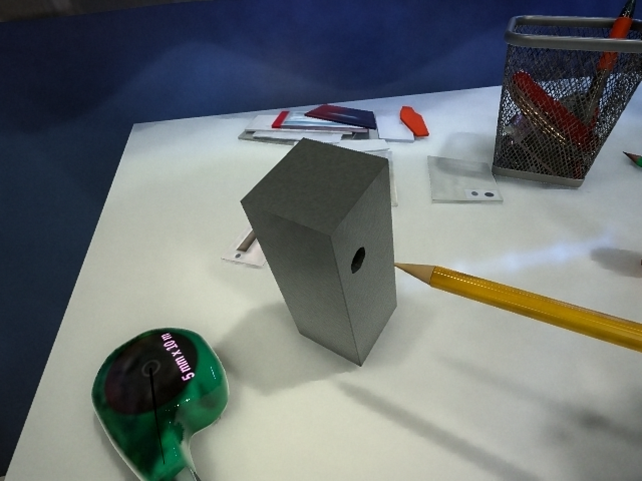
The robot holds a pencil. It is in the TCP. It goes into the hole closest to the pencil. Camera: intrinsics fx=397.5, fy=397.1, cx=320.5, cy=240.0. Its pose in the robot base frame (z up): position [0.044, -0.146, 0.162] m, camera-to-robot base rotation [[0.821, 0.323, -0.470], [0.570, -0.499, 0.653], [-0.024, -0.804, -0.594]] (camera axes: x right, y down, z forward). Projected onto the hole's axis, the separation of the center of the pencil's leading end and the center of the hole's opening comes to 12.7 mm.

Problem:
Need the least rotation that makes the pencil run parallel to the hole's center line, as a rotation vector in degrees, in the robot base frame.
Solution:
[0, 3, -3]

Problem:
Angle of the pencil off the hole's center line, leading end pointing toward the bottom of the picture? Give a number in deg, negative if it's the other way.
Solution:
4

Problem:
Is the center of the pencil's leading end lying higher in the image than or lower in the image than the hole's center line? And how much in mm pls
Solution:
higher, 3 mm

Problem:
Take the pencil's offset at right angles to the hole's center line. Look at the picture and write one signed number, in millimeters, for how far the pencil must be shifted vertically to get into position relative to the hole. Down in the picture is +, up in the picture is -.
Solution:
+3 mm

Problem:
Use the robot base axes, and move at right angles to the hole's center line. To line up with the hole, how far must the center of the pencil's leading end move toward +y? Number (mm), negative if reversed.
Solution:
-3

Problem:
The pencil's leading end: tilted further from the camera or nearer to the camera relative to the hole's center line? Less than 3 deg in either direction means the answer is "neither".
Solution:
neither

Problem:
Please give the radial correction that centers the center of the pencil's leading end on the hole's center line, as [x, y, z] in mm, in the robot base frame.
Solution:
[0.0, -2.5, -2.3]

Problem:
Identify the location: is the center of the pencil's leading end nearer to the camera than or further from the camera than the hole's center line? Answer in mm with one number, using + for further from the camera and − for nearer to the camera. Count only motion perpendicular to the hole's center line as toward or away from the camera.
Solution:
0

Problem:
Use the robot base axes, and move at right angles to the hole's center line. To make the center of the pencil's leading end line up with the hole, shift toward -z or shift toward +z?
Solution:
-z

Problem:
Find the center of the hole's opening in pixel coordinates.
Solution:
(358,260)

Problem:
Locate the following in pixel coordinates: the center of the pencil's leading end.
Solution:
(393,264)

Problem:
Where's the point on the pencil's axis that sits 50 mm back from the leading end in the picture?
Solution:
(556,312)

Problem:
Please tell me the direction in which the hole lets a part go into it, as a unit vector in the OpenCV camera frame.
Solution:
[-0.82, -0.32, 0.47]

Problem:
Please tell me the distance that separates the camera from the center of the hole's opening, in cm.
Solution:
14.4 cm

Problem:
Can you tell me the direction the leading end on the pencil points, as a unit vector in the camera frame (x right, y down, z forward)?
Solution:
[-0.85, -0.25, 0.46]

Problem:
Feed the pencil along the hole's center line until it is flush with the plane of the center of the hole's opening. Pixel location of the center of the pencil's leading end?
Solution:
(361,251)

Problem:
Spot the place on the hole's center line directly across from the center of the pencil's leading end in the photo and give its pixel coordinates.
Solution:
(390,273)

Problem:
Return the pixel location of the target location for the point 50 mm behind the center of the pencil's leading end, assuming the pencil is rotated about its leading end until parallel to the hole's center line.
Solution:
(552,325)
